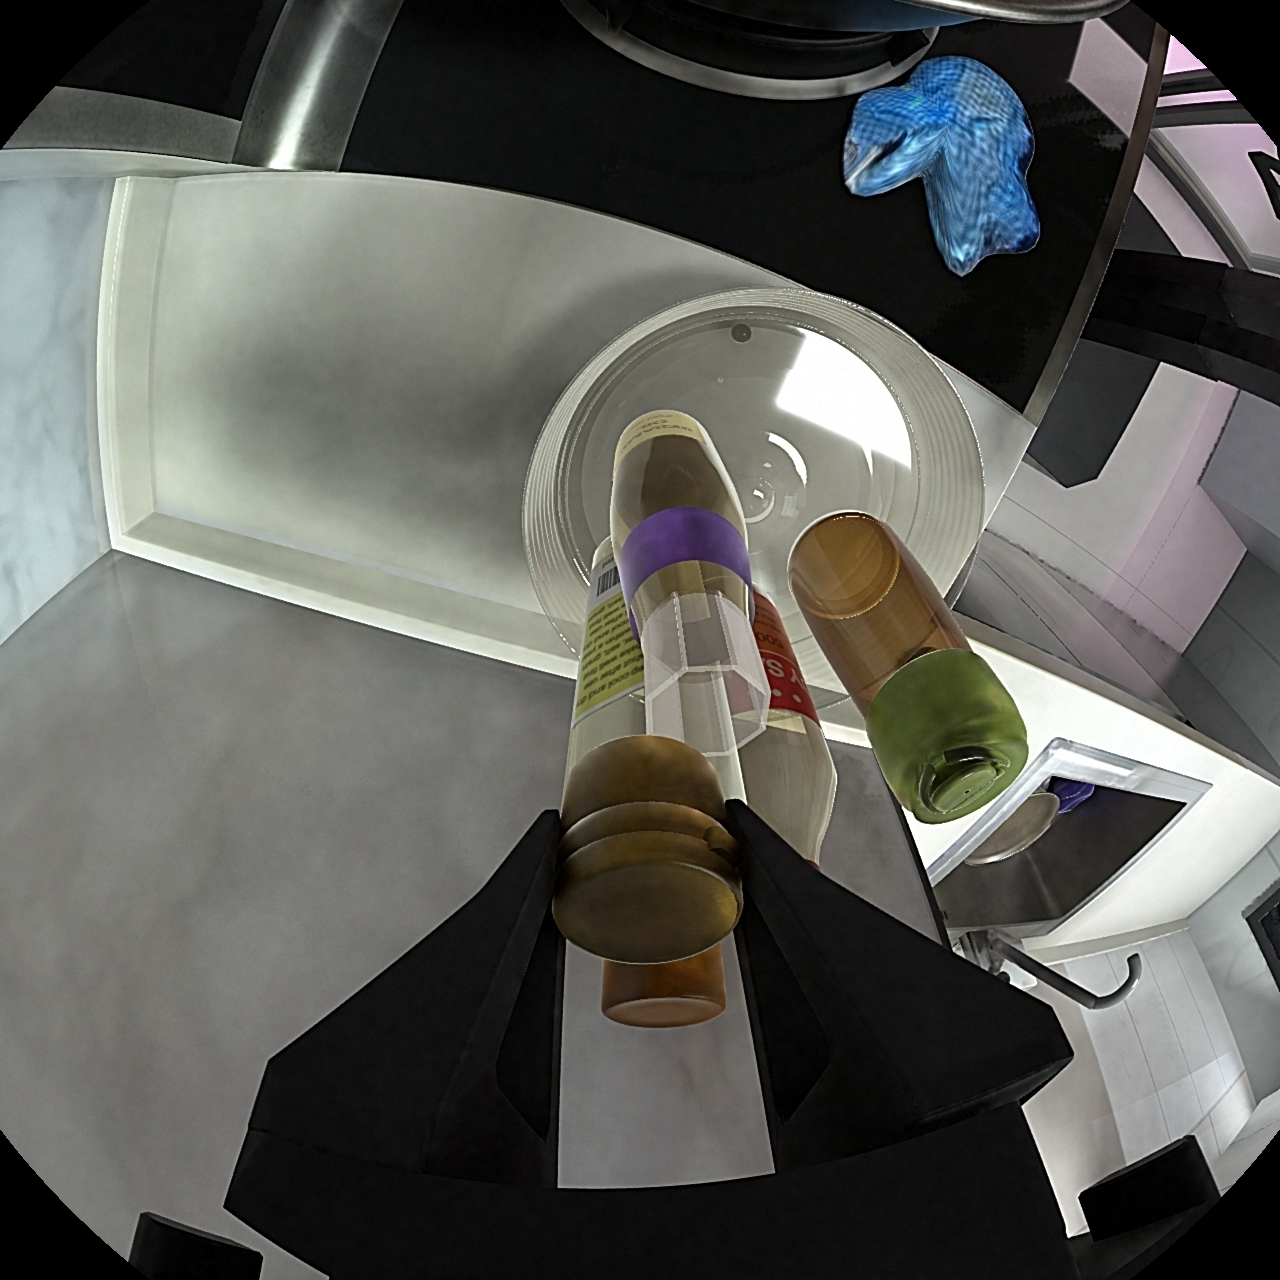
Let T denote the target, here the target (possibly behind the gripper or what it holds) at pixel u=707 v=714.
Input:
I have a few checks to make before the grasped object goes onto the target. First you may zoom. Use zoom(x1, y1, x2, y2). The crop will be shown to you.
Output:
zoom(360, 550, 870, 1060)
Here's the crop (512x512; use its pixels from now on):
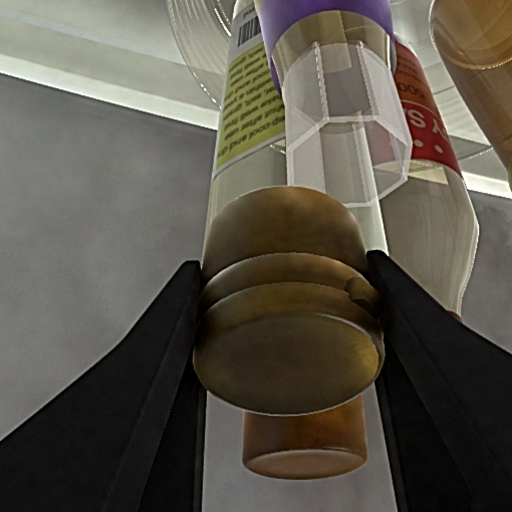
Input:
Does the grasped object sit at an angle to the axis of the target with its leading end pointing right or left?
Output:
left
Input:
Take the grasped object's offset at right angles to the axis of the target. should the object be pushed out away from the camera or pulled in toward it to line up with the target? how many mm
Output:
pulled in toward the camera, 13.0 mm
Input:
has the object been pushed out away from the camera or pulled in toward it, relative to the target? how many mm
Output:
pushed out away from the camera, 13.0 mm
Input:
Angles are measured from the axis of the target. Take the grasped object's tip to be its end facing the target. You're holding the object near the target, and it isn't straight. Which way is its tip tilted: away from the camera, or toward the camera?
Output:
away
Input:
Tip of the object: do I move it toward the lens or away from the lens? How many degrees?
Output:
Toward the lens, 9°
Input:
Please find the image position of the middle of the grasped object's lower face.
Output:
(283, 246)
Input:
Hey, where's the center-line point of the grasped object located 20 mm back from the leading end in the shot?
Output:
(286, 315)
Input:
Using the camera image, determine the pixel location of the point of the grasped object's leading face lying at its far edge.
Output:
(290, 299)
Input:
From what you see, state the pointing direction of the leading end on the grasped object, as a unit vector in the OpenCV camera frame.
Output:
[-0.03, -0.43, 0.90]
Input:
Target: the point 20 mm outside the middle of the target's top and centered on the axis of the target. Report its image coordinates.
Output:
(359, 237)
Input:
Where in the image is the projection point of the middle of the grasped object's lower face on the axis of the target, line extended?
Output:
(354, 200)
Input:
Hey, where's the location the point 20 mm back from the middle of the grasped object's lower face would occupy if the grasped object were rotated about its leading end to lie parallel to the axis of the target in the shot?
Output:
(285, 325)
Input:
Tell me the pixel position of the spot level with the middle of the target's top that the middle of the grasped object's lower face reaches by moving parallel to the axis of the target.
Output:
(283, 212)
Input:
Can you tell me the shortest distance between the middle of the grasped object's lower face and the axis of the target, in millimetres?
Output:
20.1
